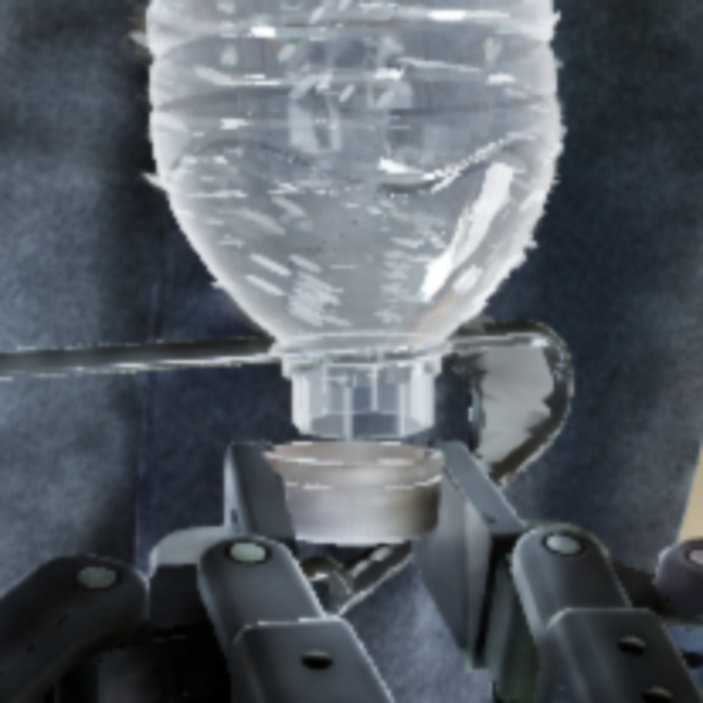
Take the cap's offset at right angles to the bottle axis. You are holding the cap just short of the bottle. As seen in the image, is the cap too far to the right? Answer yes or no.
No

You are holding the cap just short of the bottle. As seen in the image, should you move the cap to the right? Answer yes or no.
Yes

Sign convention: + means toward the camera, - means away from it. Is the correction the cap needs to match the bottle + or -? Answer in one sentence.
The correction is -.

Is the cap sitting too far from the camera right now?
No

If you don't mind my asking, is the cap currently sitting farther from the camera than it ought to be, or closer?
closer

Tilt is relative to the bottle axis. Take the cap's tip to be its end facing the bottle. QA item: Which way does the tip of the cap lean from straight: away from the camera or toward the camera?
The tip leans 6° away from the camera.
